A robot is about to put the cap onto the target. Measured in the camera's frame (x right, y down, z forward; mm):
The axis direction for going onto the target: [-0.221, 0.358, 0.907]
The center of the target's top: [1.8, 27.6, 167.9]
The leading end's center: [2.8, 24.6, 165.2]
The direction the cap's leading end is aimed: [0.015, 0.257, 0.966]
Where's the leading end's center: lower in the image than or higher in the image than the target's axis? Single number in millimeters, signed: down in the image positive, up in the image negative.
-2
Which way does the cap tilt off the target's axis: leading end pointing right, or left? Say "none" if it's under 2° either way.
right
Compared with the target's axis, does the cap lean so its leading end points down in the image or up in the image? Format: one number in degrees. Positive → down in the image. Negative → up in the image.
-7
